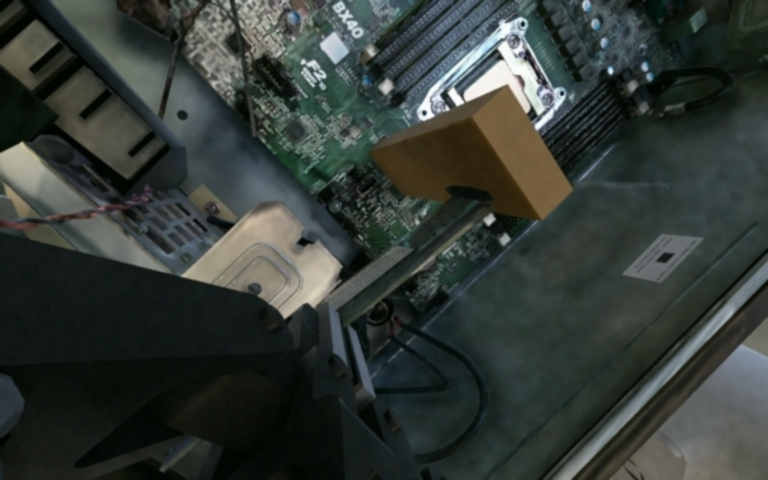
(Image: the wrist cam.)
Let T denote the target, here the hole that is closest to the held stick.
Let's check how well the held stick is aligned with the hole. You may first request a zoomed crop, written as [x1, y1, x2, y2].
[270, 60, 630, 420]
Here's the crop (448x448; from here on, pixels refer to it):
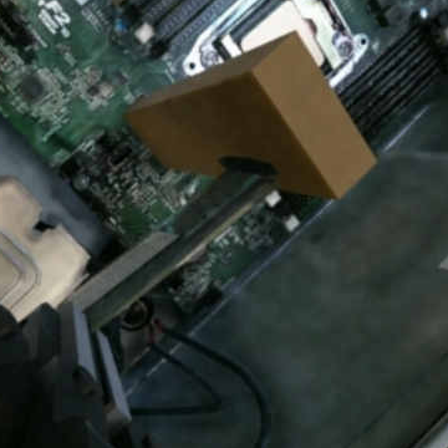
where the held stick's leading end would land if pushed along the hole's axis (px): (268, 158)

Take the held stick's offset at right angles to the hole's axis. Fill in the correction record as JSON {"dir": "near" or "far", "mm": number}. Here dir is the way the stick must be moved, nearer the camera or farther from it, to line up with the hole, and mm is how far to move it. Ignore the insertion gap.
{"dir": "far", "mm": 19.3}

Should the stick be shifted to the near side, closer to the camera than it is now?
No
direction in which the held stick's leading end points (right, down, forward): [0.78, -0.62, -0.03]
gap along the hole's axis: 6.6 mm
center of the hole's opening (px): (244, 166)
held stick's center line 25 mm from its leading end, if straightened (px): (187, 235)

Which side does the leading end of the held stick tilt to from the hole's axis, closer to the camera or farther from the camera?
closer

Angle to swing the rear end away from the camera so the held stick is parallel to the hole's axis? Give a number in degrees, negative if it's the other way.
-4.3
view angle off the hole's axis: 71.5°
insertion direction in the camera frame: [0.73, -0.68, 0.05]

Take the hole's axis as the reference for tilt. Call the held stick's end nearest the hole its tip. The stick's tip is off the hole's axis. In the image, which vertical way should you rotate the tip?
Up

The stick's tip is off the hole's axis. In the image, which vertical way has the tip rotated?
Down
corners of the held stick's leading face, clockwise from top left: (230, 166), (276, 180), (279, 185), (233, 170)
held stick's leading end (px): (252, 174)
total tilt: 6.3°
